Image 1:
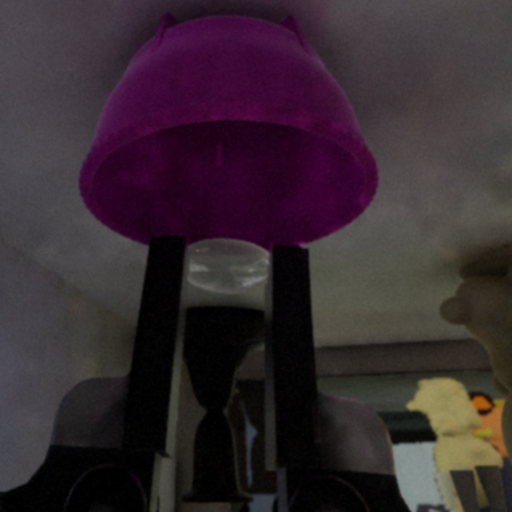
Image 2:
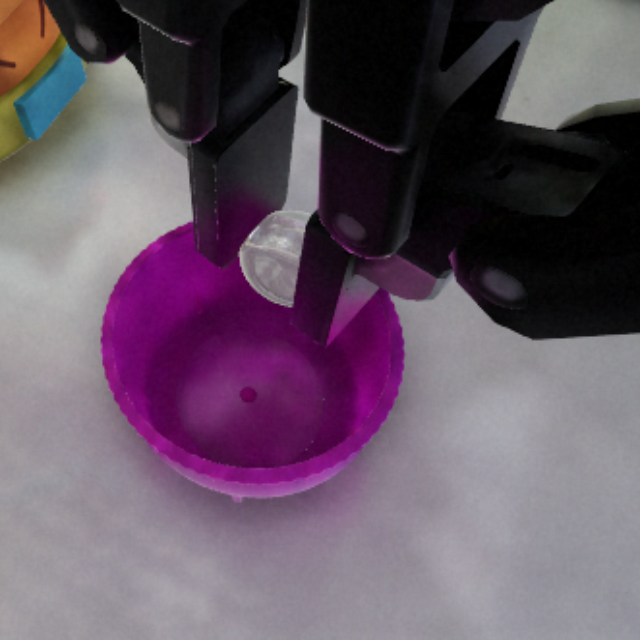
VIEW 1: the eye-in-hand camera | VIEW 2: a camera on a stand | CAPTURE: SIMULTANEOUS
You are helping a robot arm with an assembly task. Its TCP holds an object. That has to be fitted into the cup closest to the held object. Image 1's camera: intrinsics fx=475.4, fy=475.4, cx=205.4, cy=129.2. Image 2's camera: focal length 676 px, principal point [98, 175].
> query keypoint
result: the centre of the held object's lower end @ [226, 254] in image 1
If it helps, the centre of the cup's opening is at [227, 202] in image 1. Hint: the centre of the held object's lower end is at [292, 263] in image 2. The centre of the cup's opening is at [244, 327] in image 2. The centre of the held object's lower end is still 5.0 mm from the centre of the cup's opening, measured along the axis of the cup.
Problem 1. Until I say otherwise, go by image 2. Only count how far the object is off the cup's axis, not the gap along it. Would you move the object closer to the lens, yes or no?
Yes

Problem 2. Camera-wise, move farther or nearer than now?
Nearer

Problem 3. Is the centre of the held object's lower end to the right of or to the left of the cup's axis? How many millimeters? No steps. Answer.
9.4 mm right

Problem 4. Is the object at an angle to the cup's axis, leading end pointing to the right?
No

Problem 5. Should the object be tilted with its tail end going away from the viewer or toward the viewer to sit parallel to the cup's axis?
Away

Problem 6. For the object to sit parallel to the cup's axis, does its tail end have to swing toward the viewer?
No

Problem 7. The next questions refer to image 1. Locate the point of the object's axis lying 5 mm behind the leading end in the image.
[226, 276]

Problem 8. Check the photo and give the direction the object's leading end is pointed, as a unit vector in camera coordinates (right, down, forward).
[0.07, -0.80, 0.60]

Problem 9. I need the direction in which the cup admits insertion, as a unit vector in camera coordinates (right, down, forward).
[0.00, -0.81, 0.59]

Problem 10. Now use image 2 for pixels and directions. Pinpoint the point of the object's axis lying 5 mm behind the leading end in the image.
[294, 250]

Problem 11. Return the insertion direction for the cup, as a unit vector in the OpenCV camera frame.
[0.19, 0.65, 0.73]

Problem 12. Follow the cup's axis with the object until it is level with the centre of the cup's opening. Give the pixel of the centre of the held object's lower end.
[292, 276]

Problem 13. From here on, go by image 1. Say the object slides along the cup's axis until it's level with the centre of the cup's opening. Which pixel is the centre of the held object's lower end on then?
[226, 233]

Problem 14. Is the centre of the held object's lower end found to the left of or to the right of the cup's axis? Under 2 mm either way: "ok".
ok
